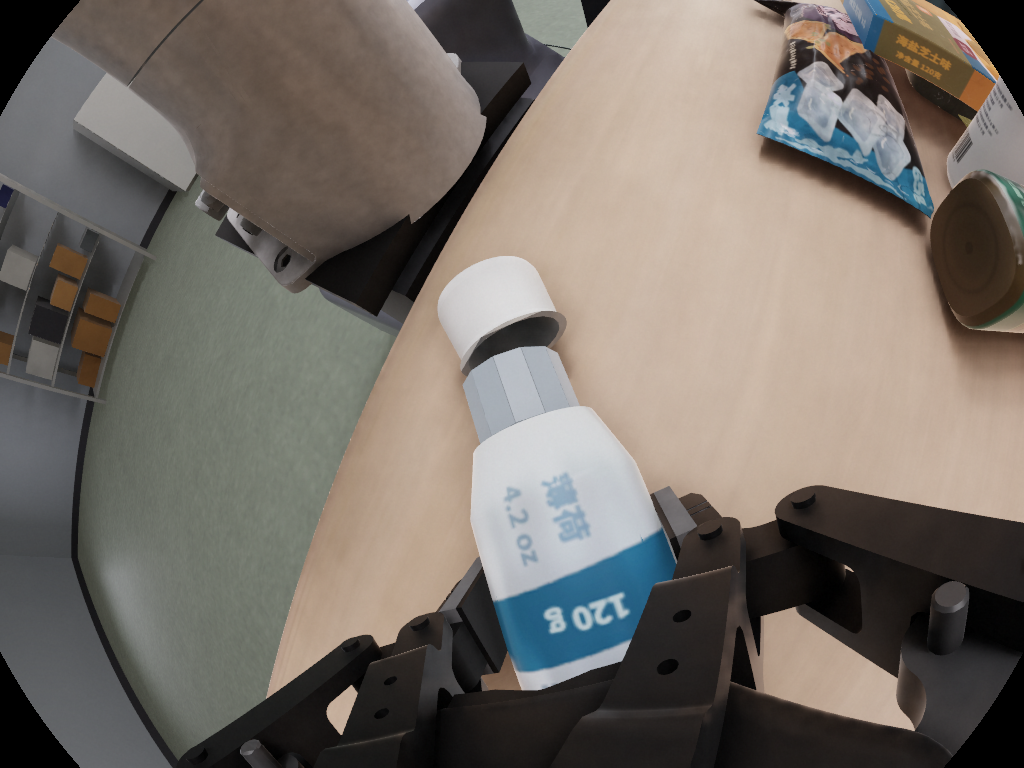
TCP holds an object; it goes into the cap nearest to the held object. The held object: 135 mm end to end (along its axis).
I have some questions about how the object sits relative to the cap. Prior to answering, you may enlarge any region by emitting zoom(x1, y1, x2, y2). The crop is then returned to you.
zoom(230, 228, 770, 768)
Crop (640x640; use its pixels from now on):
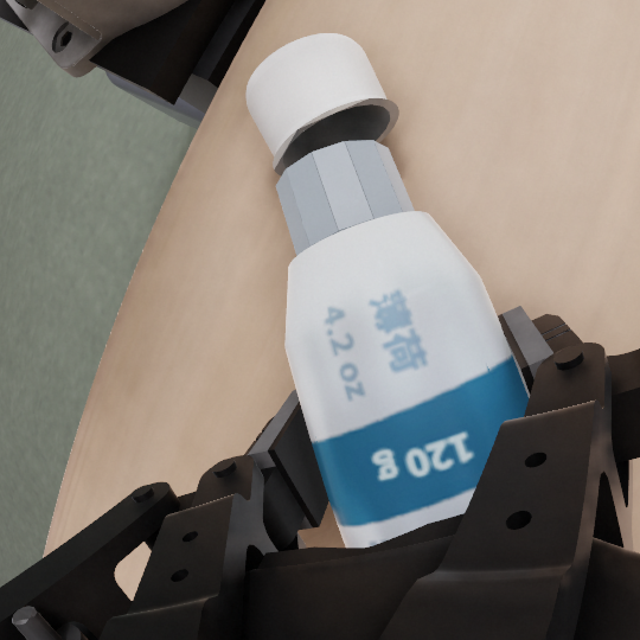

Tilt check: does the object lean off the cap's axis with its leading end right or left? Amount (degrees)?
Right, 5.6°

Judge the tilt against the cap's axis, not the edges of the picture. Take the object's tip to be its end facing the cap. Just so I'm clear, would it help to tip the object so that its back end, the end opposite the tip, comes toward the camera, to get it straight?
No

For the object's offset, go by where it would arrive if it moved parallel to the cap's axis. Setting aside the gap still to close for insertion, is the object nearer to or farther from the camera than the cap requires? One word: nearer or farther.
nearer

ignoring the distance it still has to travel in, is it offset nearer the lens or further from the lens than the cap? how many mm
nearer the lens, 3.8 mm
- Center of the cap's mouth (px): (337, 141)
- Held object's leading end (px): (333, 172)
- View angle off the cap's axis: 66.5°
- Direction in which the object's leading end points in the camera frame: [-0.31, -0.86, 0.41]
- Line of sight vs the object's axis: 64.6°
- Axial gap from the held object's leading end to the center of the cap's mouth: 0.95 cm
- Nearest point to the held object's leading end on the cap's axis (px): (351, 169)
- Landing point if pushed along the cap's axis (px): (319, 144)
